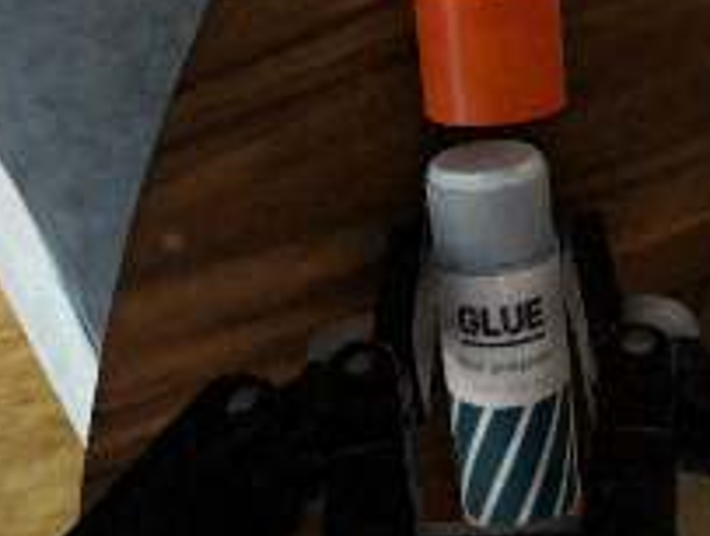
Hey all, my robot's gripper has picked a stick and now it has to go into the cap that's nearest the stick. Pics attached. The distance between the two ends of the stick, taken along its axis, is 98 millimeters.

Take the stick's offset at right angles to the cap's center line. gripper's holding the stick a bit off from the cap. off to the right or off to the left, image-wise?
to the left
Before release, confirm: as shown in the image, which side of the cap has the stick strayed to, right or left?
Left
